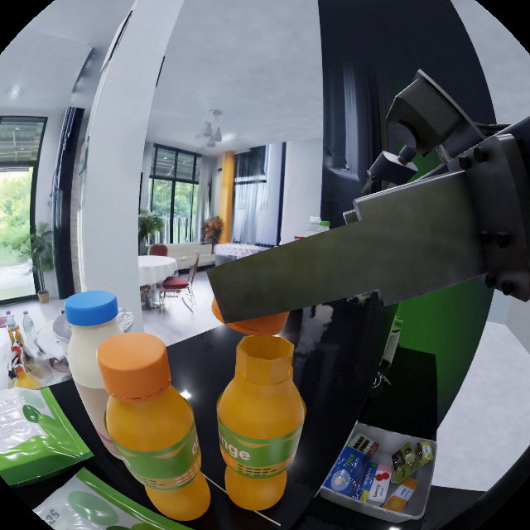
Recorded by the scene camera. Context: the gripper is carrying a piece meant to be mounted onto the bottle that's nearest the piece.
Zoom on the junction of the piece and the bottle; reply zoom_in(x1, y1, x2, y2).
zoom_in(150, 270, 310, 430)
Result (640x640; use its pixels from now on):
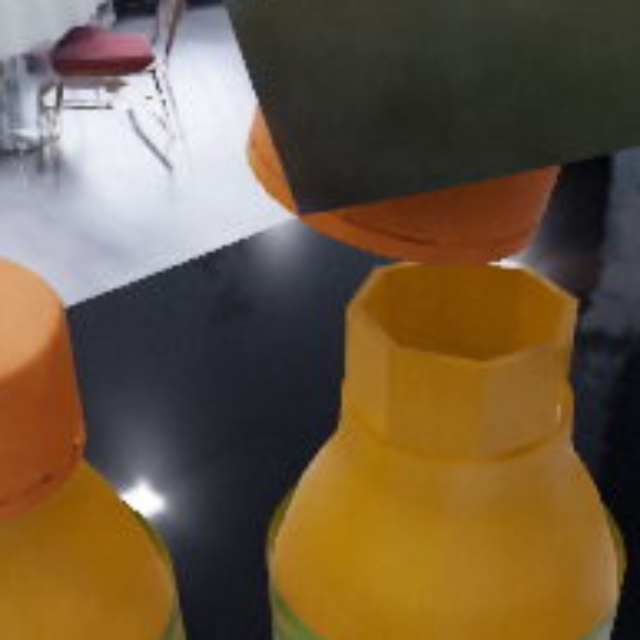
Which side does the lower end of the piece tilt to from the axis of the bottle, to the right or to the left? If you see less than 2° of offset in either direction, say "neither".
Left
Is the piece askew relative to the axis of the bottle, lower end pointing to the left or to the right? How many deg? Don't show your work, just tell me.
Left, 14°
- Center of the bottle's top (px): (464, 304)
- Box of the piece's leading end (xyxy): [244, 113, 535, 270]
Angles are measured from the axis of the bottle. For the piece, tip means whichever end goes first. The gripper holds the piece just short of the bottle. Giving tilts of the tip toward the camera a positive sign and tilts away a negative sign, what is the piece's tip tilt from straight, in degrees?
-3°
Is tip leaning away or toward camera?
away
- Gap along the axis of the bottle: 15.7 mm
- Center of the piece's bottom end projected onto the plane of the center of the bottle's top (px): (387, 308)
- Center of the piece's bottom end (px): (392, 183)
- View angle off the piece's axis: 64°
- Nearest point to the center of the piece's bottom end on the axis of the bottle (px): (473, 181)
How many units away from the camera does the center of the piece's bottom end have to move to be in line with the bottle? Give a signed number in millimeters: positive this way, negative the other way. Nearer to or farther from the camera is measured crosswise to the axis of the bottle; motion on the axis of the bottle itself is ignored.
1.8
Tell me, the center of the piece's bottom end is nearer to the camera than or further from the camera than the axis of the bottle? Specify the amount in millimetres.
Nearer, 1.8 mm
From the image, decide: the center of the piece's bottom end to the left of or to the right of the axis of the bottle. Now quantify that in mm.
Left, 8.8 mm
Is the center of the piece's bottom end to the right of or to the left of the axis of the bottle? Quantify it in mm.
Left, 8.8 mm
